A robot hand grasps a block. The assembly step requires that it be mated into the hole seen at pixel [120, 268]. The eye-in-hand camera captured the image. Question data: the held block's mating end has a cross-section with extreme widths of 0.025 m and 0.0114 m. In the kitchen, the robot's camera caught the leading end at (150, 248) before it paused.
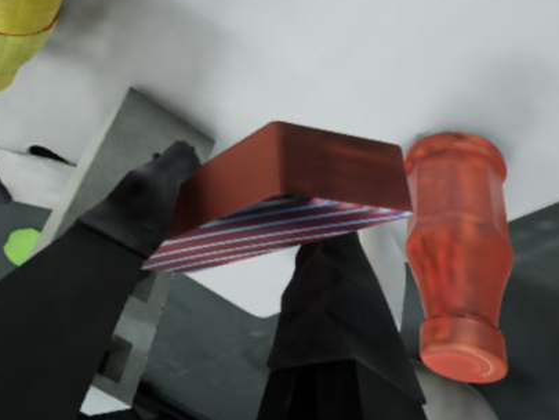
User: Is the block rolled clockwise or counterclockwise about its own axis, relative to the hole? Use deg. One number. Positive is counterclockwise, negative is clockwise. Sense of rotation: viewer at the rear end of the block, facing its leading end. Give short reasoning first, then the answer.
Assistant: Across its leading end, its midline runs from (149, 270) to (150, 227)
Matched to the hole, that would run from (142, 268) to (158, 230)
So it's rolled about 24° counterclockwise
=> +24

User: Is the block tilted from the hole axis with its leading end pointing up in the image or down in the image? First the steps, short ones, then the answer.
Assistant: Leading end at (150, 248)
50 mm back along its center line: (251, 207)
If it were straight, that would be at (266, 172)
The difference has a component of 37.5 px down in the image
At about 4.74 px/mm, that's 37.5 / 4.74 = 7.9 mm
Its rear end leans asin(7.9 / 50) = 9° that way, so its leading end points up in the image
=> Up

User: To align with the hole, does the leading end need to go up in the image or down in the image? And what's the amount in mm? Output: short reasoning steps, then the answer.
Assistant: Leading end at (150, 248), hole at (120, 268)
Gap along the axis ≈ 36.0 mm
Pushed straight in, it lands at (98, 282)
Its miss has a component of 17.3 px down in the image
Scale that way ≈ 3.08 px/mm
Offset = 17.3 / 3.08 = 5.6 mm
=> Up, 5.6 mm

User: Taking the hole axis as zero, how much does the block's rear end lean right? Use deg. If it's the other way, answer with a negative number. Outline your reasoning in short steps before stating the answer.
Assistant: Leading end at (150, 248)
50 mm back along its center line: (251, 207)
If it were straight, that would be at (266, 172)
The difference has a component of 17.0 px left
At about 4.29 px/mm, that's 17.0 / 4.29 = 4.0 mm
Its rear end leans asin(4.0 / 50) = 5° that way, so its leading end points right
=> -5

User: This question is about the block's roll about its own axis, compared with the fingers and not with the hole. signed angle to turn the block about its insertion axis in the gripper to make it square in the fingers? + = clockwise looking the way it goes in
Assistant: +24°

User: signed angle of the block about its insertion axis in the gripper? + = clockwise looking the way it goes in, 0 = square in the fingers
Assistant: -24°

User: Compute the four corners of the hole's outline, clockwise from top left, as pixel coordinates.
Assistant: (94, 233), (158, 270), (146, 304), (79, 265)

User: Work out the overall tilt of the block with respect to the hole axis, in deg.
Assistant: 10°
